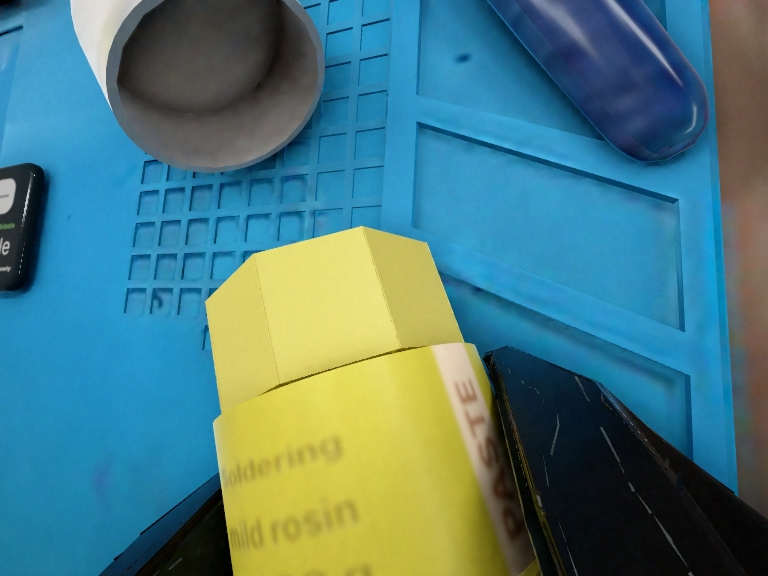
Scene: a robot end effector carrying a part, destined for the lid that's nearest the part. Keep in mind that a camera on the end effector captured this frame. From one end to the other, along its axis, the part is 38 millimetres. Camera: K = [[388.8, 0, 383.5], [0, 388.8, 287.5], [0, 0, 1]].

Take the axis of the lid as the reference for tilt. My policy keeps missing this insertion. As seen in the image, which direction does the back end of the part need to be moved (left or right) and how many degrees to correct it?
Right, 15 degrees

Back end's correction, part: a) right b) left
a

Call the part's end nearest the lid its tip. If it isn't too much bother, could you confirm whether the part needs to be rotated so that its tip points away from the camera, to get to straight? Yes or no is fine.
No

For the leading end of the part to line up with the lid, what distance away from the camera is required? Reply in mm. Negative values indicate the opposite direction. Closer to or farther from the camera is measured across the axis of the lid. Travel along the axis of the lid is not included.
-1.5

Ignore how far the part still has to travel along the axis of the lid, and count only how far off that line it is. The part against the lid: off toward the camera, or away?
away
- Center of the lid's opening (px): (230, 92)
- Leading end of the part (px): (325, 287)
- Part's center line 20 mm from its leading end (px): (364, 434)
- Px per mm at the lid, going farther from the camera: 5.4
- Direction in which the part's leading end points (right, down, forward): [-0.29, -0.90, 0.34]
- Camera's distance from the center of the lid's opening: 7.5 cm
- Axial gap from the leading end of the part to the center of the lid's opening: 37.1 mm
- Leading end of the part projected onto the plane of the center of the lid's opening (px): (218, 108)
